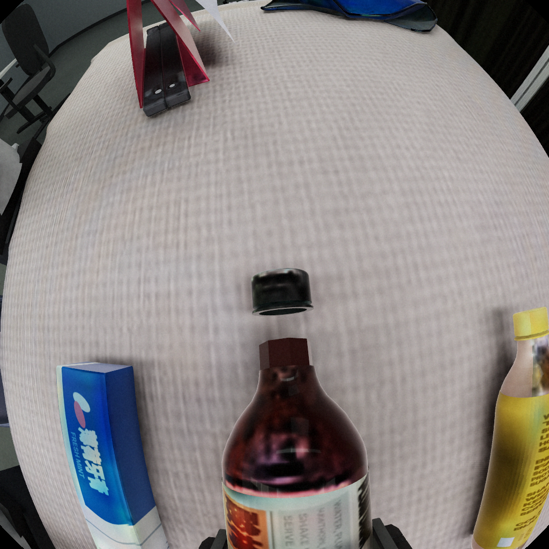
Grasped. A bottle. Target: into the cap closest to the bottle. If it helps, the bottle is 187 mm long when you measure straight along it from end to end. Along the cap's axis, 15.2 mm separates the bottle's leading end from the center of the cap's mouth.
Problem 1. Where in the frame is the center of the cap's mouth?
(283, 312)

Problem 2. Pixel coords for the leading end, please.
(285, 343)

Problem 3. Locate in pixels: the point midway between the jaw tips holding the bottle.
(300, 542)

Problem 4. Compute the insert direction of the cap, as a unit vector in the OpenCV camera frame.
[-0.09, -0.96, 0.26]

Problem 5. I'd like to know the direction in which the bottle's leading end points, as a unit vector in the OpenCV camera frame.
[-0.07, -0.87, 0.48]

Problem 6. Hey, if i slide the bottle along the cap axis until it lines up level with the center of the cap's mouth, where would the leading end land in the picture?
(282, 311)

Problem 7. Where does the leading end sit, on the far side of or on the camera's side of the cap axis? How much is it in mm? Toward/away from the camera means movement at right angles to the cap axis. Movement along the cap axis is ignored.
Hard to tell from this view: probably between 4 mm to the camera's side and 13 mm to the far side. I'd look again from closer, or from another side.

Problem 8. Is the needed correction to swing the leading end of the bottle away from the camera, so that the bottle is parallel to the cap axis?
no
